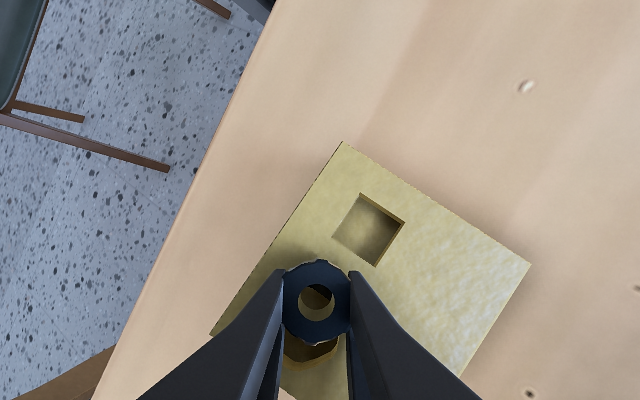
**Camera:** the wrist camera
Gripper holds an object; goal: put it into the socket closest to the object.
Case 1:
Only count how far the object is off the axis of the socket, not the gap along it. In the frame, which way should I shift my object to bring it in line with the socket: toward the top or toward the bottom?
bottom
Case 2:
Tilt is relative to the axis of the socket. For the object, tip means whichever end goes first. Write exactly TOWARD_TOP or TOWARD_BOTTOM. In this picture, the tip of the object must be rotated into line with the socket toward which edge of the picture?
TOWARD_BOTTOM
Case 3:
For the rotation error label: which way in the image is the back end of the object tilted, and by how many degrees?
Right, 4°
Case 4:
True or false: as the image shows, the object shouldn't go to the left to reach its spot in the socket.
False
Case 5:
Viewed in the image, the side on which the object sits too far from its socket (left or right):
Right
